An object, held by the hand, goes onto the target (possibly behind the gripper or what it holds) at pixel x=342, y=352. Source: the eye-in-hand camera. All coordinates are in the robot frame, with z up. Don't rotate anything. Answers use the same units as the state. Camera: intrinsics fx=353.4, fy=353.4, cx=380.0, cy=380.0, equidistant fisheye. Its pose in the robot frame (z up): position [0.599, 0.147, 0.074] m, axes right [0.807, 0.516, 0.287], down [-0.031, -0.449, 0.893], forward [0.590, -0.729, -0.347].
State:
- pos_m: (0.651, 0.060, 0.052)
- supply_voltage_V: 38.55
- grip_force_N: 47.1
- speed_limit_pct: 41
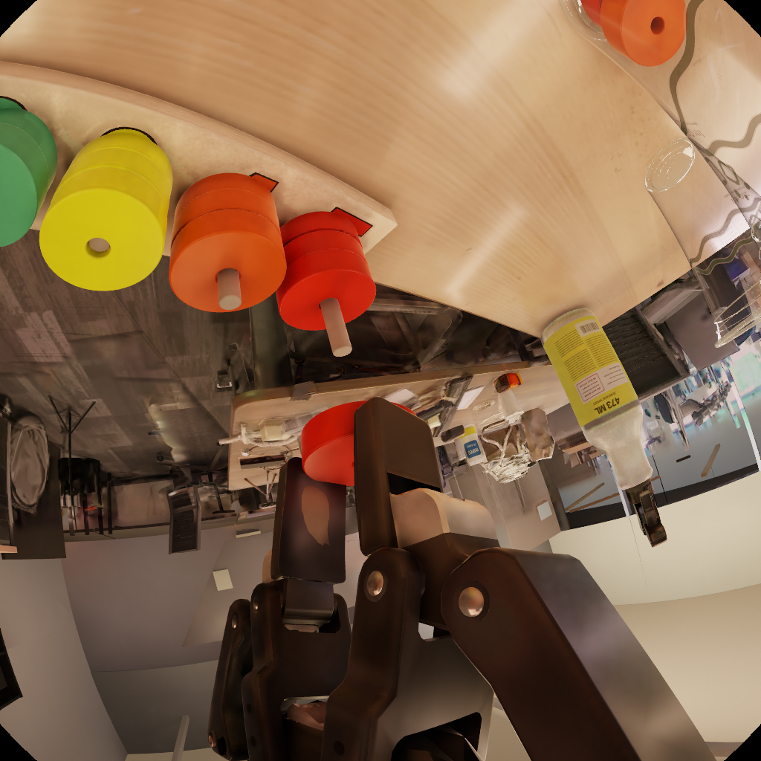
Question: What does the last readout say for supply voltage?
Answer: 38.55 V
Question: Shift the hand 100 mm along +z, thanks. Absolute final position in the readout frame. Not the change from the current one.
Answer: (0.651, 0.060, 0.152)
